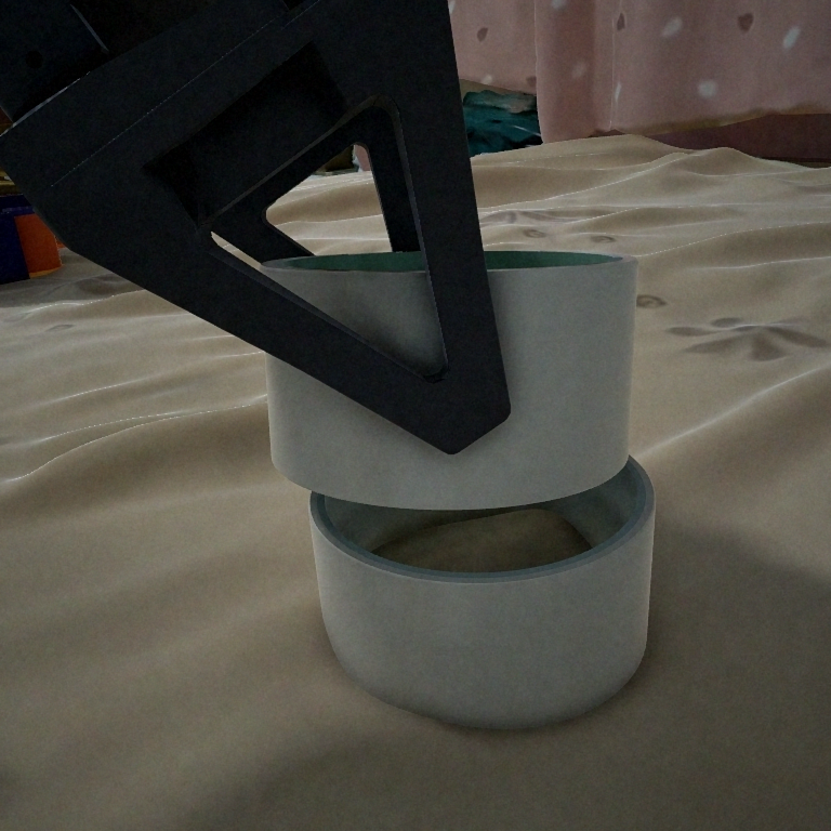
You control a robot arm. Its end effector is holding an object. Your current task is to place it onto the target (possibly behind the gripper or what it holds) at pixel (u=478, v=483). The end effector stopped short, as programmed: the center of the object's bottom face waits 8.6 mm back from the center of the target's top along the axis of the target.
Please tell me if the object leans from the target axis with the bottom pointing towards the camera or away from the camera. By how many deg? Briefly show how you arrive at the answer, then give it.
Bottom at (448, 446)
10 mm back along its center line: (447, 407)
If it were straight, that would be at (446, 409)
The difference has a component of 2.4 px away from the camera
At about 1.57 px/mm, that's 2.4 / 1.57 = 1.5 mm
Its rear end leans asin(1.5 / 10) = 9° that way, so its bottom points towards the camera
So: towards, 9 degrees
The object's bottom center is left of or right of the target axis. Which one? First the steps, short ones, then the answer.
Bottom at (448, 446), target at (478, 483)
Gap along the axis ≈ 8.6 mm
Pushed straight on, it lands at (449, 477)
Its miss has a component of 28.2 px left
Scale that way ≈ 3.99 px/mm
Offset = 28.2 / 3.99 = 7.1 mm
So: left
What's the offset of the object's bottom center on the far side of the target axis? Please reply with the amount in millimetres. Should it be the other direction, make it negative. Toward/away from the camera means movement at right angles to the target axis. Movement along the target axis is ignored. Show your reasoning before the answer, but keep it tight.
Bottom at (448, 446), target at (478, 483)
Gap along the axis ≈ 8.6 mm
Pushed straight on, it lands at (449, 477)
Its miss has a component of 7.4 px away from the camera
Scale that way ≈ 1.88 px/mm
Offset = 7.4 / 1.88 = 3.9 mm
So: 3.9
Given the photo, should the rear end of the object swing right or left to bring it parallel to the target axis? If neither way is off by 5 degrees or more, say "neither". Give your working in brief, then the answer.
Bottom at (448, 446)
10 mm back along its center line: (447, 407)
If it were straight, that would be at (446, 409)
The difference has a component of 1.6 px right
At about 4.08 px/mm, that's 1.6 / 4.08 = 0.4 mm
Its rear end leans asin(0.4 / 10) = 2° that way, so its bottom points left
So: neither
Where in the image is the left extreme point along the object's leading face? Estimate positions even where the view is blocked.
(275, 447)
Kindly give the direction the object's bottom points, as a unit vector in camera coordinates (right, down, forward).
[0.02, 0.97, 0.25]
